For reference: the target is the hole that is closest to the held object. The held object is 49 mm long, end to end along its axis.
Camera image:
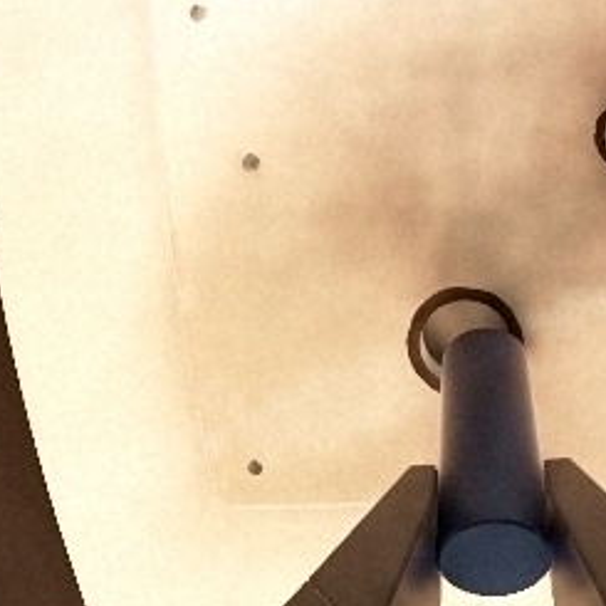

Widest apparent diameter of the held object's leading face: 86 px
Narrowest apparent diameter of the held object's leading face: 72 px

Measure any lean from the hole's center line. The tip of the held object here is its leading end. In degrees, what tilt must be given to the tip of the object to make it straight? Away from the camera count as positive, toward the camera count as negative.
+15°
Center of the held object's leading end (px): x=485, y=363
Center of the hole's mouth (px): x=465, y=344
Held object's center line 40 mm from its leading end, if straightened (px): x=491, y=457

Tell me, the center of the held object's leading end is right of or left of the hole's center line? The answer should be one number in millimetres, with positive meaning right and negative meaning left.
3.7

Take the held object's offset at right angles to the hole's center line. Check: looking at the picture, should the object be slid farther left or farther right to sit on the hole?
Farther left
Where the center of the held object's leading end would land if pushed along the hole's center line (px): x=485, y=359

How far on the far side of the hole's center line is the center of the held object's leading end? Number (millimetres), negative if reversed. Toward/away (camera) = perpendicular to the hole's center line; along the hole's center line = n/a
3.0
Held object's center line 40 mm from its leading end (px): x=492, y=515
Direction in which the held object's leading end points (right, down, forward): [-0.02, -0.54, 0.84]
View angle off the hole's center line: 17°
